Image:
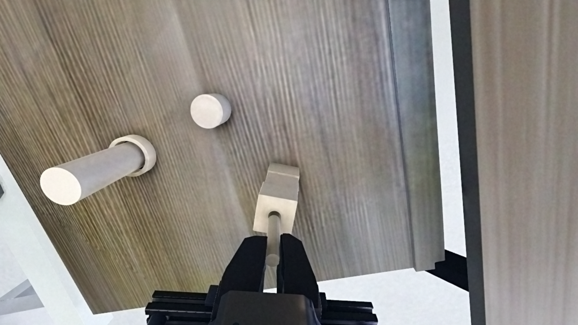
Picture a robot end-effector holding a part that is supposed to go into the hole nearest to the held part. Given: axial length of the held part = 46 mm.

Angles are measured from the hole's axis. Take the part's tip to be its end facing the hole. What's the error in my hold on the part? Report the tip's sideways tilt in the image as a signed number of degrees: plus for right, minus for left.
-4°
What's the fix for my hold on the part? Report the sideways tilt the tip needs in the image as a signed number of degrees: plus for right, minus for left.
4°
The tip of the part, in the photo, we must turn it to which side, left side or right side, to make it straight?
right
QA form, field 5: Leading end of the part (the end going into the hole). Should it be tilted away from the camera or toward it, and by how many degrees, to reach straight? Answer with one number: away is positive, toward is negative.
-2°
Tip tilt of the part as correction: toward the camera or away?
As correction, the tip should be tilted 2° toward the camera.
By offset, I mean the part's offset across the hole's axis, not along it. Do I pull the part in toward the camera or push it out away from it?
Pull it in toward the camera, 2.0 mm.
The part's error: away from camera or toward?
Away from the camera.
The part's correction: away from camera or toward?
Toward the camera.
